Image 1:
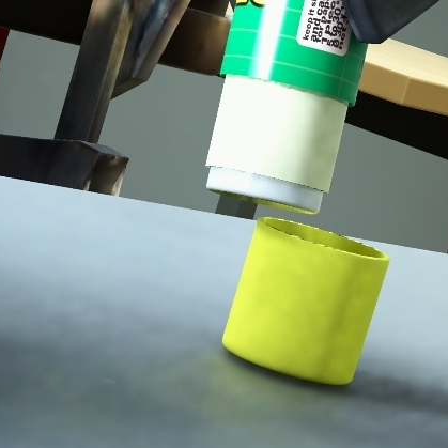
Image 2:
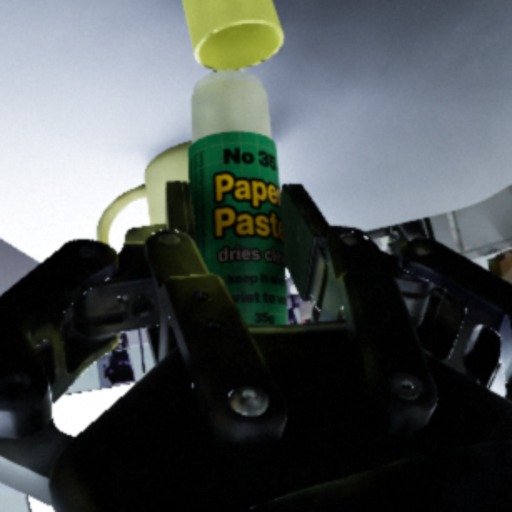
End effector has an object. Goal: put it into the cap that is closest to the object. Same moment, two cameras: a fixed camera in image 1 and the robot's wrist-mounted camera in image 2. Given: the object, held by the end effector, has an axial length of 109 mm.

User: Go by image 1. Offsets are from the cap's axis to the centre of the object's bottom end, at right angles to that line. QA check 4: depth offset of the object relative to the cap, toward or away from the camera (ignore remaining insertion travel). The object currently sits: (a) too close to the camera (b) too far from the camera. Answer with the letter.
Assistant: a
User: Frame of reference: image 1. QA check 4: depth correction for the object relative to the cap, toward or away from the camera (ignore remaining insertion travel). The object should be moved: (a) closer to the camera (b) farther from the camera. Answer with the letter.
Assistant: b
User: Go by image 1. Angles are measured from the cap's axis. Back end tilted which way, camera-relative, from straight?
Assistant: Away from the camera.
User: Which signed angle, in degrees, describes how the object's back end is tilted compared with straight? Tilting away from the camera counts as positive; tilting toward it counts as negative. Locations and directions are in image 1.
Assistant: +9°
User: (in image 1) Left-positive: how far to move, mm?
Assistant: -15.2 mm
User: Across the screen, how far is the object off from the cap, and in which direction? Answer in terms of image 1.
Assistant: 15.2 mm to the left
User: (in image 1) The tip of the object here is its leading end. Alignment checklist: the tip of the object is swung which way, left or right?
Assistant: right
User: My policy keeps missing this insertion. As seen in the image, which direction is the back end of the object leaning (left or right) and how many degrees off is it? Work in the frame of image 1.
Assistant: Left, 4 degrees
